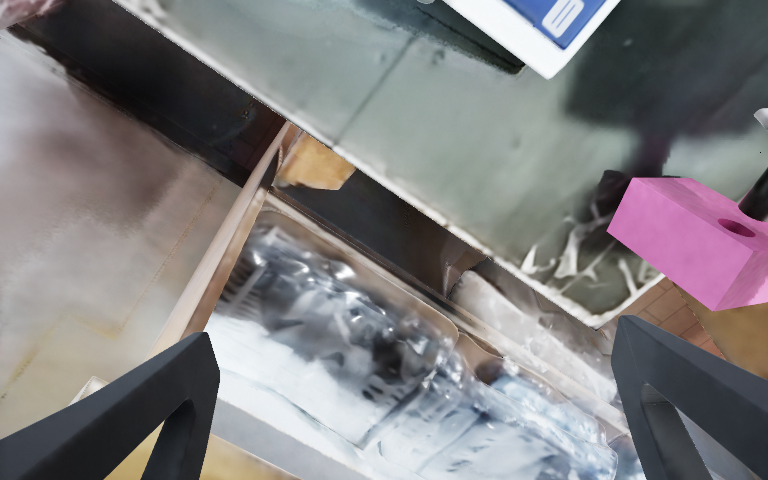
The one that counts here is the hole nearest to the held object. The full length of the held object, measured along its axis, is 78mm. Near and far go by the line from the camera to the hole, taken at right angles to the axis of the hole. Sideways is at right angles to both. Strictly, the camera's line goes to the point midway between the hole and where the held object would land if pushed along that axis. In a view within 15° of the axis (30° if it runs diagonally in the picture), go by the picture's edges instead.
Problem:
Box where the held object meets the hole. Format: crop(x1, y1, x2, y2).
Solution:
crop(668, 170, 768, 270)
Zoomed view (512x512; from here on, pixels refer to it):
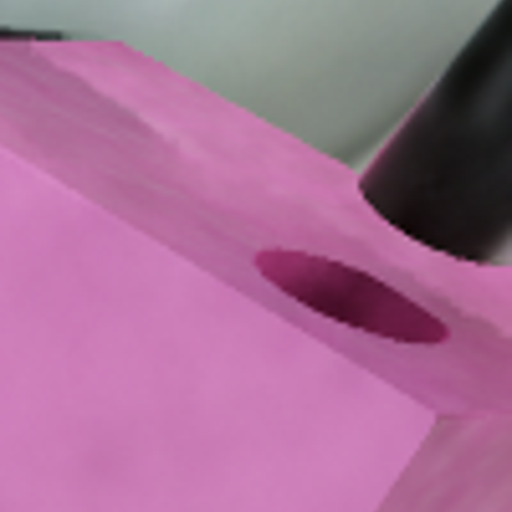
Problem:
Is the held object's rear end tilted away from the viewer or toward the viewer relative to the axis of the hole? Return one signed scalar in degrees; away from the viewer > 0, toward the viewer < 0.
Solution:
-10.4
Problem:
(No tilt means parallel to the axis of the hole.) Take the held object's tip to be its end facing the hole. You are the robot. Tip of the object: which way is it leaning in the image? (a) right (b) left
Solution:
b
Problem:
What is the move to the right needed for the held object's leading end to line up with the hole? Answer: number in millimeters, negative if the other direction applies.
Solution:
-3.0
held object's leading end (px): (442, 216)
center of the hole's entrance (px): (350, 295)
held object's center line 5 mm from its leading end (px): (474, 178)
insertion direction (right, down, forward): [-0.20, 0.84, 0.51]
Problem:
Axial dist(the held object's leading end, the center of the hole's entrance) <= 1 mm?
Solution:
no
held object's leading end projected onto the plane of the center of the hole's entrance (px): (383, 307)
